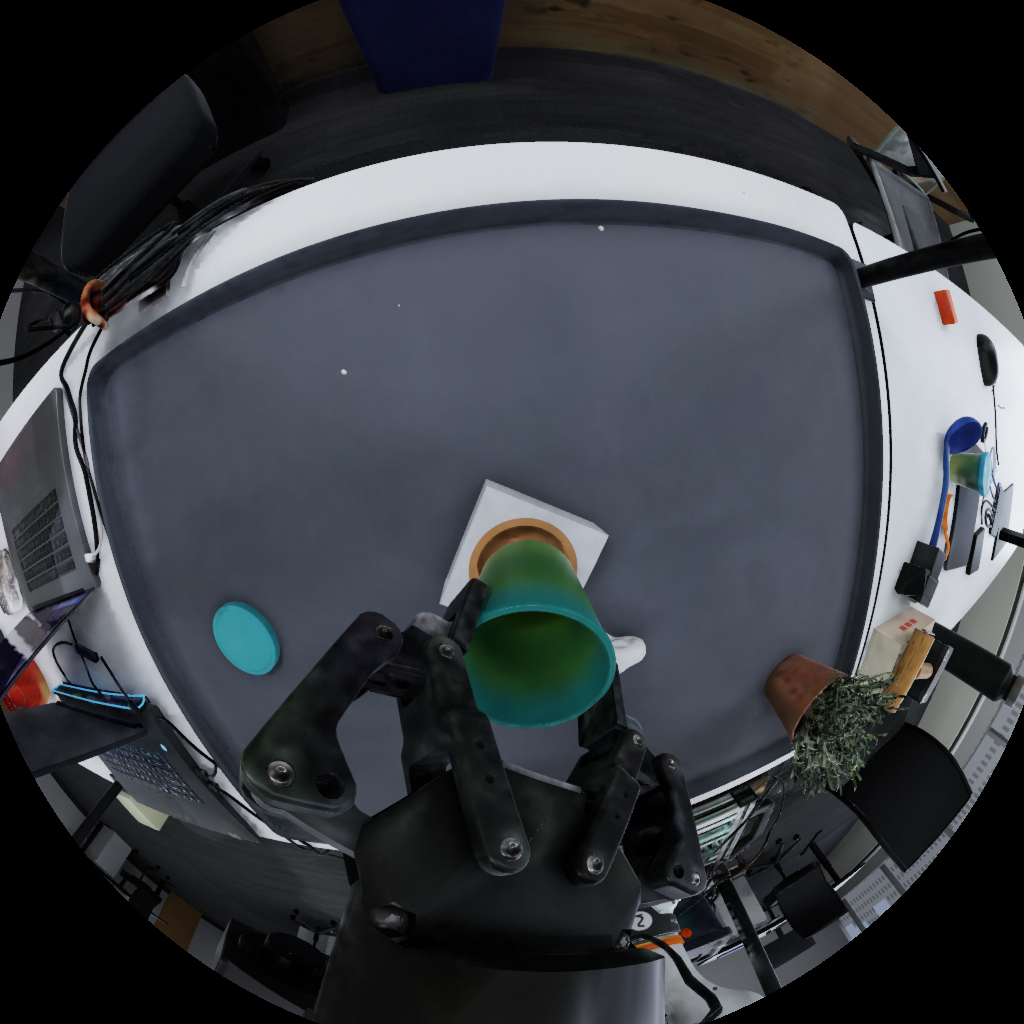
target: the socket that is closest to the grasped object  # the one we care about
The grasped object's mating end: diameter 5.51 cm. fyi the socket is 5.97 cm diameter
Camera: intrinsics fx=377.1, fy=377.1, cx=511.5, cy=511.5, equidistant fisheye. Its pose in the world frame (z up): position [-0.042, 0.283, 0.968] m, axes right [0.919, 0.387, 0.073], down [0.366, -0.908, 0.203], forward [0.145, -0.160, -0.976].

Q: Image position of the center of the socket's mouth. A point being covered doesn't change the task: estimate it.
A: (523, 571)

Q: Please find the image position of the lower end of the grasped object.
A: (527, 581)

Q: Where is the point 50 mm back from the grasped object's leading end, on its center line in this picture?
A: (529, 635)

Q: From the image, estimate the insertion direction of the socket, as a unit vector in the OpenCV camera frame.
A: [-0.07, -0.20, 0.98]

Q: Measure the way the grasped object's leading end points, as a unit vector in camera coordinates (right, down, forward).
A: [0.02, -0.31, 0.95]

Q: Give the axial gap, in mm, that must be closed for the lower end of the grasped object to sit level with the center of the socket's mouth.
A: 28.0 mm

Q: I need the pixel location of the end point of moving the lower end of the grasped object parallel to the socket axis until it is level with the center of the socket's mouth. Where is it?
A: (522, 564)

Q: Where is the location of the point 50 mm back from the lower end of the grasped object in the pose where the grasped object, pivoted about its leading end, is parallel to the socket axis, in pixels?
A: (540, 624)

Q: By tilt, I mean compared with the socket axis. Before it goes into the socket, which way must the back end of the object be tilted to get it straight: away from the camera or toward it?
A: The back end must be tilted 5° toward the camera.

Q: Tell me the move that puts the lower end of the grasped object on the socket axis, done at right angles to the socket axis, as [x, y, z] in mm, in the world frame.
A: [2.5, -4.1, 0.0]

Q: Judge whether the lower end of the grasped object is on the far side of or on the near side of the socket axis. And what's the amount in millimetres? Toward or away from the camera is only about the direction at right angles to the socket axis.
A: near side, 4.8 mm

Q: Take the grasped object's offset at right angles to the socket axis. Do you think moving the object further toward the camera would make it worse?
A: Yes

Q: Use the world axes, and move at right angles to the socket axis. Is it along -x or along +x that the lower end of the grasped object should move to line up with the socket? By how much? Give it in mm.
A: +x, 2.5 mm

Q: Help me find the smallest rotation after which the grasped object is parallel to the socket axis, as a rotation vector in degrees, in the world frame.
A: [-8, 3, 0]

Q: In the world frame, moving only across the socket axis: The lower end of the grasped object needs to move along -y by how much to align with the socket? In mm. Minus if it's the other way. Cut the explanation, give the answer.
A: 4.1

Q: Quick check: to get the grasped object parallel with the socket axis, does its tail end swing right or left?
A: right

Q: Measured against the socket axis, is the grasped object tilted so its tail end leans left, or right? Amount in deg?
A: left, 7 degrees

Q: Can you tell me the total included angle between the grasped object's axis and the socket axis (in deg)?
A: 9 degrees
